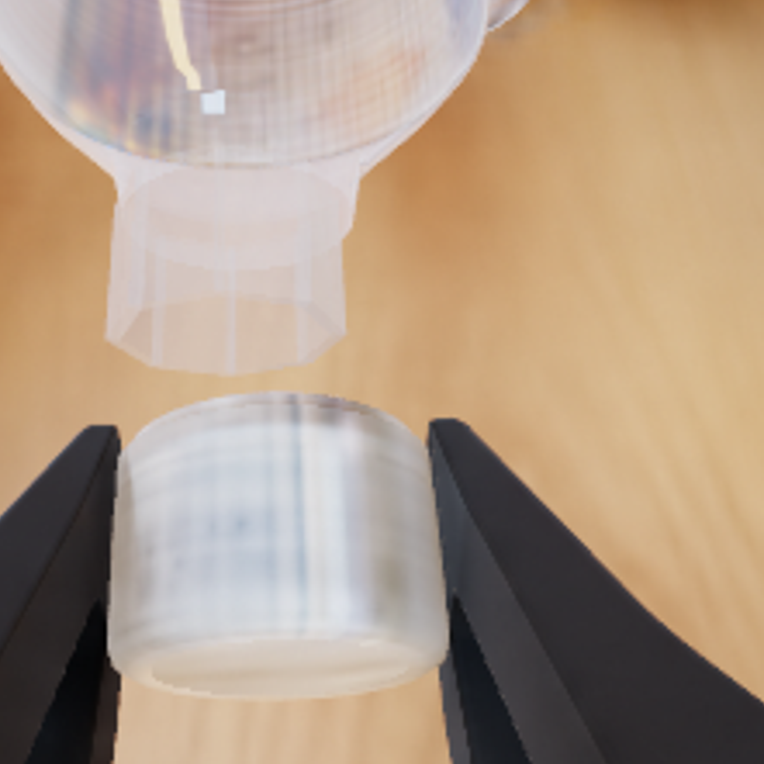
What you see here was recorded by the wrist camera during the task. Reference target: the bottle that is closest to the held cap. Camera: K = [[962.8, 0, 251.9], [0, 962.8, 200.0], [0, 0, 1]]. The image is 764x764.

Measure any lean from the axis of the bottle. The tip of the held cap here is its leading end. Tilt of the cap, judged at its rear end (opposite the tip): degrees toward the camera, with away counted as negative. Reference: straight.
8°
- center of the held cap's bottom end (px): (272, 450)
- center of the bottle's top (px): (225, 337)
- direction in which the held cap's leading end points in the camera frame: [-0.01, -0.80, 0.60]
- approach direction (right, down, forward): [-0.01, -0.87, 0.48]
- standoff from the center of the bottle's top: 11.2 mm
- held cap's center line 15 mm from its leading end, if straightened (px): (275, 621)
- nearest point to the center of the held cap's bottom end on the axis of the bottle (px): (224, 448)
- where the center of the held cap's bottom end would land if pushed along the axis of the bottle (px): (270, 339)
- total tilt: 8 degrees
